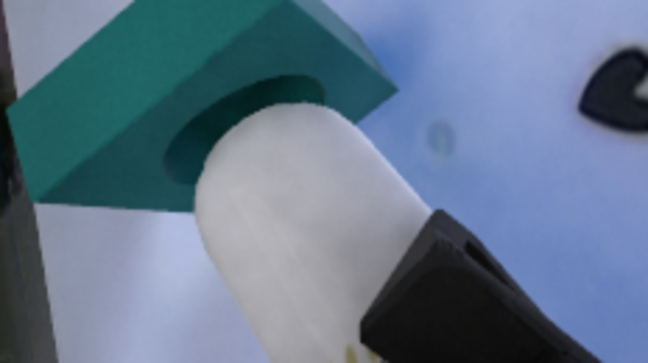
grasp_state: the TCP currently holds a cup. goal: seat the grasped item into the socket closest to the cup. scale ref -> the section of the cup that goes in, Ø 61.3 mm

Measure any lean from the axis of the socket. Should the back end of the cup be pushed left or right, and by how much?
Left, 7.3°
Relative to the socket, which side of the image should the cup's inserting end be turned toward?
Right
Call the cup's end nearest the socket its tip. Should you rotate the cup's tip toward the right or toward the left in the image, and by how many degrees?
Toward the right, 7.3°
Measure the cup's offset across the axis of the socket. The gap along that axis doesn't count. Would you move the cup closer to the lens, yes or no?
No
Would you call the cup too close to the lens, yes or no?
Yes
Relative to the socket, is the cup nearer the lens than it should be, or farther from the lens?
Nearer
